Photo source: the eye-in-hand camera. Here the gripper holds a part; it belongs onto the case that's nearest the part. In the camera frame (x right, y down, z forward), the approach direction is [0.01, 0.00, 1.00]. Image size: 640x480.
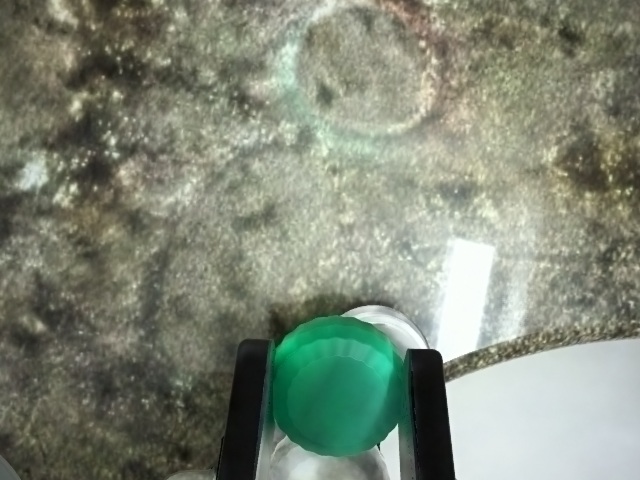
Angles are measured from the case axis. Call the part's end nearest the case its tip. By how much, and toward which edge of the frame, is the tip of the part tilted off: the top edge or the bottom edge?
14° toward the top edge
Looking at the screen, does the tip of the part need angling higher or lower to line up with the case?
Lower
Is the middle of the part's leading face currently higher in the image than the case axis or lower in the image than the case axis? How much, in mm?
Lower, 0.2 mm
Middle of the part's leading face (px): x=336, y=379
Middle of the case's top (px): x=376, y=370
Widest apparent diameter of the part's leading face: 138 px
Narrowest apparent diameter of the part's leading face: 125 px
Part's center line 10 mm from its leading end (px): x=337, y=401
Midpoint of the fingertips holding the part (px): x=338, y=362
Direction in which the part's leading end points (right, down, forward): [0.01, -0.24, 0.97]
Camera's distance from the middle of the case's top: 13.9 cm
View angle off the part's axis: 28°
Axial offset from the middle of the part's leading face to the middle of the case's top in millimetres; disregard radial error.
Can't tell exactly from nearly end-on: about 0 to 14 mm. A look from the side would settle it.
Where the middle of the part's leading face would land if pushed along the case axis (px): x=335, y=371
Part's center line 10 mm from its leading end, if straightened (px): x=337, y=391
